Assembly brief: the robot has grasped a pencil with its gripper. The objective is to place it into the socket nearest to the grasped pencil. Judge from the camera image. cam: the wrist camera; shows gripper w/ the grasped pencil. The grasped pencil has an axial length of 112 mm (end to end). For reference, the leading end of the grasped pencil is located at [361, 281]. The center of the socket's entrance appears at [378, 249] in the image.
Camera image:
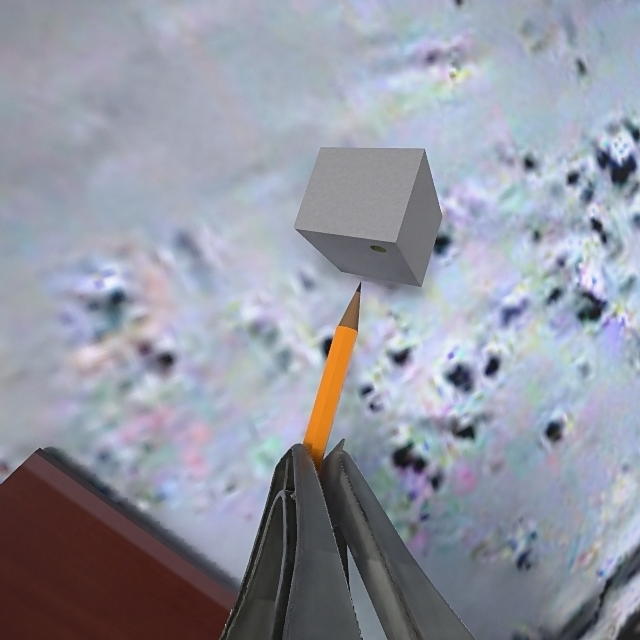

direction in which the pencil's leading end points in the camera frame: [0.28, -0.94, 0.19]
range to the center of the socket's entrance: 13.2 cm
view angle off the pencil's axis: 72 deg
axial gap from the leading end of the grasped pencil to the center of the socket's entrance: 14.0 mm
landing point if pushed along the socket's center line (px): [373, 242]
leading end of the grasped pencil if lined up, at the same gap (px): [366, 286]

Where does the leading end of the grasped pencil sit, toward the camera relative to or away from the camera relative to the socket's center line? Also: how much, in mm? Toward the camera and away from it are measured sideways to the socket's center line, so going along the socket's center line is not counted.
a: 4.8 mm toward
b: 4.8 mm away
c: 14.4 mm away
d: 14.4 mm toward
a

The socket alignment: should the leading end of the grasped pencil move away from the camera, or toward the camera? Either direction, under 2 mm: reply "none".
away

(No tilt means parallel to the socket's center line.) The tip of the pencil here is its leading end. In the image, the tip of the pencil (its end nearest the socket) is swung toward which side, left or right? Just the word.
left

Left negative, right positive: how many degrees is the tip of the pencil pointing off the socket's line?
-2°

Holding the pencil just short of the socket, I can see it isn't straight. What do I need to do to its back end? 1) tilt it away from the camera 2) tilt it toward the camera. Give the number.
1

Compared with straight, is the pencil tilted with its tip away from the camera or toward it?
It's tilted with its tip away from the camera.
